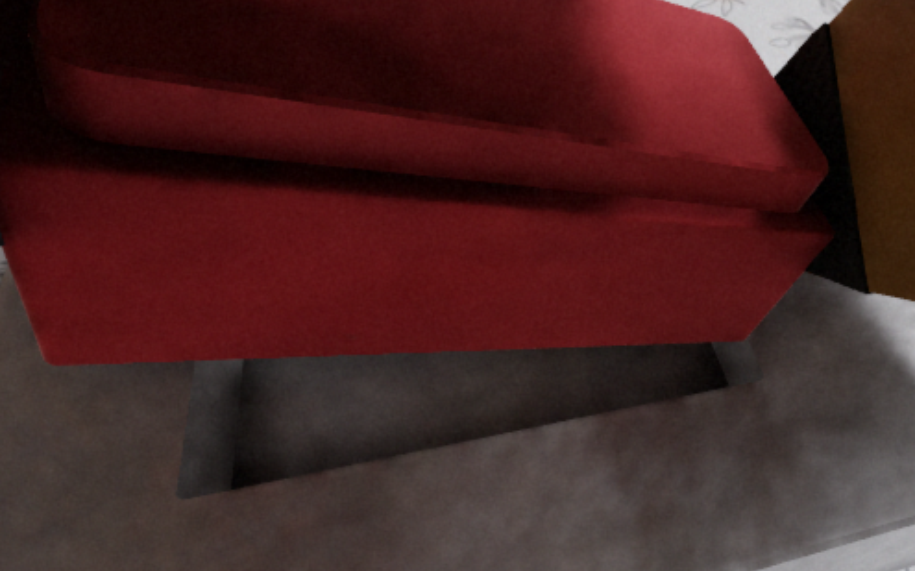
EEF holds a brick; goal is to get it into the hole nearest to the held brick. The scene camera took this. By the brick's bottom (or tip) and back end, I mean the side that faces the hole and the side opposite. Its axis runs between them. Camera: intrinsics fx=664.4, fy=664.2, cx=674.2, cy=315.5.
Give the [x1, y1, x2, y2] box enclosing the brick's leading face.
[41, 85, 747, 367]
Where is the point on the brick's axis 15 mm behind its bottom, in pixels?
[496, 120]
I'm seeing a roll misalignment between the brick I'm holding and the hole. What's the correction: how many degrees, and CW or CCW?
3.5° CW
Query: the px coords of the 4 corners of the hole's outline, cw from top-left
[209, 264], [686, 204], [766, 379], [174, 501]
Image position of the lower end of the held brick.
[461, 230]
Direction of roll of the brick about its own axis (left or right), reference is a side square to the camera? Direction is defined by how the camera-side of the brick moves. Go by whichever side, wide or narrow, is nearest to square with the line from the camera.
Right
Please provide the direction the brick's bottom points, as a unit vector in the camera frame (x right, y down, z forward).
[-0.43, 0.60, 0.67]
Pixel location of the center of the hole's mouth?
[485, 321]
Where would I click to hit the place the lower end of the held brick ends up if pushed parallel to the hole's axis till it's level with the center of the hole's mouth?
[478, 321]
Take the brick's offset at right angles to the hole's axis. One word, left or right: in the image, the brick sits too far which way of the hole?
left
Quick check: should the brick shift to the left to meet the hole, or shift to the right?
It should shift to the right.
